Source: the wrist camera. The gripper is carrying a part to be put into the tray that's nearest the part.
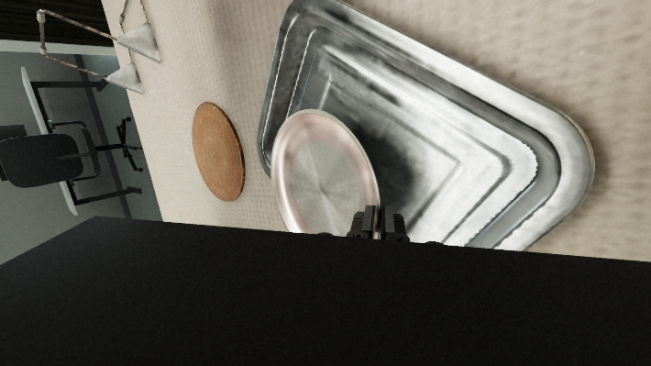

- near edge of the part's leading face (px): (366, 179)
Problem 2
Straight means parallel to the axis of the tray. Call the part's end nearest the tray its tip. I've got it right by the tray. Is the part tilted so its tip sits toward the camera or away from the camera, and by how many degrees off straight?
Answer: Tip toward the camera, 5°
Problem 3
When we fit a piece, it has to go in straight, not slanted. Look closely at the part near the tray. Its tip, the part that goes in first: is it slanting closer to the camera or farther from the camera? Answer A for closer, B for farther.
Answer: A
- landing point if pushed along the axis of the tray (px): (335, 186)
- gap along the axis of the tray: 18 mm
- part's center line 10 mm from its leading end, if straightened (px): (314, 194)
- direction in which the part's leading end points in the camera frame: [0.77, -0.25, 0.59]
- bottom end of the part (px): (322, 191)
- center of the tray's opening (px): (355, 157)
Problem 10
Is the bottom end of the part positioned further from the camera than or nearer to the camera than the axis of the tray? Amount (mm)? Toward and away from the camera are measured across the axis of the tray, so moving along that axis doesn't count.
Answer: further, 32 mm
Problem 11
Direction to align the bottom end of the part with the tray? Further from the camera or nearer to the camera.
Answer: nearer
